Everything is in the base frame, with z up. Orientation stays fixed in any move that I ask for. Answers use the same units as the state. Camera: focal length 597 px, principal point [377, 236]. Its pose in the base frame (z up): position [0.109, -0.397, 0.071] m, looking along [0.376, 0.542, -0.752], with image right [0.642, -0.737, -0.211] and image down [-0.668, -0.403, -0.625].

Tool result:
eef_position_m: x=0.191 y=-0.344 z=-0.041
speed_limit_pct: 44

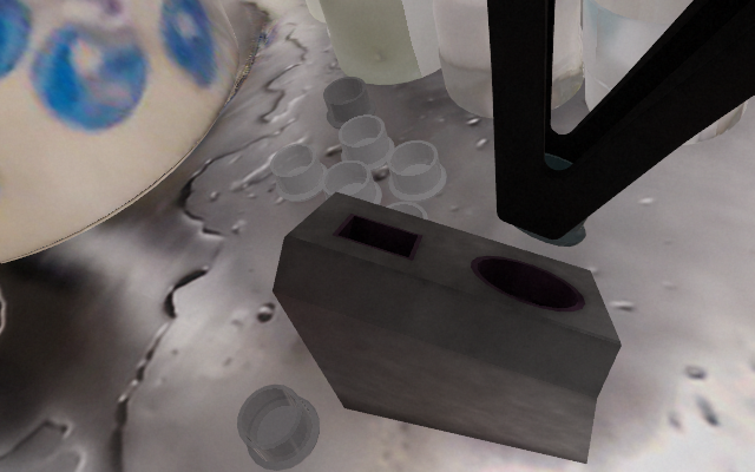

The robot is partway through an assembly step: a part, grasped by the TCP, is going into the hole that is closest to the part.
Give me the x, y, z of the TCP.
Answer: x=0.191 y=-0.344 z=-0.041
